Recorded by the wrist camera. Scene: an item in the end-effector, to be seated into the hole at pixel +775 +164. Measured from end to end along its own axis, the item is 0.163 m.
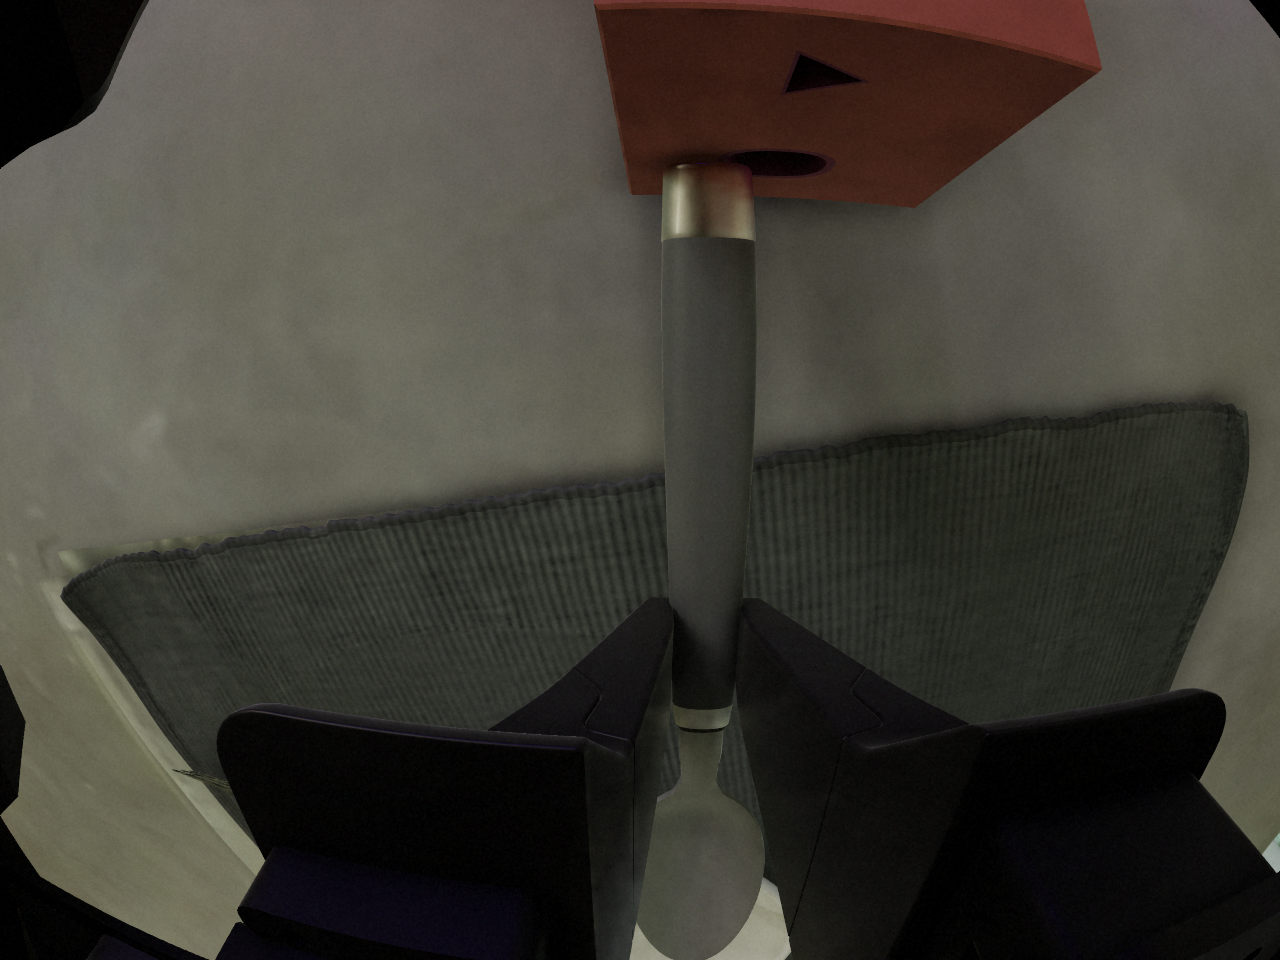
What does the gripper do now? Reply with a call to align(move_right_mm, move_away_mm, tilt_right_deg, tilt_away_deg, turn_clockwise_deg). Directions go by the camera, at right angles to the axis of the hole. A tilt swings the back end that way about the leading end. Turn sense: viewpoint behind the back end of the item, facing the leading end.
align(10.9, 0.4, 0, -4, 0)
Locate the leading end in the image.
[707, 167]
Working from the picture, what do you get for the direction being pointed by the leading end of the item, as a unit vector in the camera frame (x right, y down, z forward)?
[-0.01, -0.98, -0.20]
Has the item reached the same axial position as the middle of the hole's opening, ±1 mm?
yes
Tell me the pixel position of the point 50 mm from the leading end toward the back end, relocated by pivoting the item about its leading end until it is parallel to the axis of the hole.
[709, 478]
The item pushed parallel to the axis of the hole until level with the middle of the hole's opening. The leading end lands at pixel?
[707, 163]
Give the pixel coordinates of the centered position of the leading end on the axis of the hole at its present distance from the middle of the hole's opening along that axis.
[775, 168]
